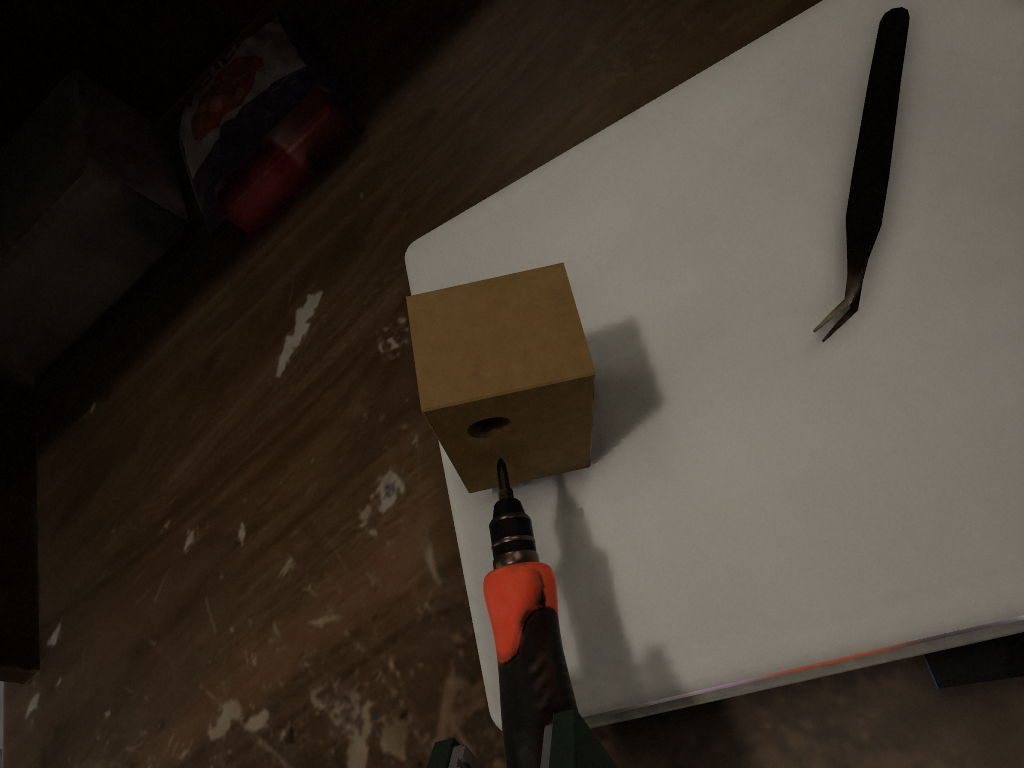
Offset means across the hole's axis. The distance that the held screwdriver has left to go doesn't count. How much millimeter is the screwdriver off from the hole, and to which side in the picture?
1 mm to the right

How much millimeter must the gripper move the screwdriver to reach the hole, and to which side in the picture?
1 mm to the left

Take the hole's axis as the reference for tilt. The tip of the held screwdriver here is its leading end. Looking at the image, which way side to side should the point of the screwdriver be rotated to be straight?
Left

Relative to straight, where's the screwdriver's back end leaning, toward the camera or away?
It's leaning toward the camera.

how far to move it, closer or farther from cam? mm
closer, 19 mm

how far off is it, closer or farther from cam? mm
farther, 19 mm

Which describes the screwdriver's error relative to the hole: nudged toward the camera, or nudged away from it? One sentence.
It's nudged away from the camera.
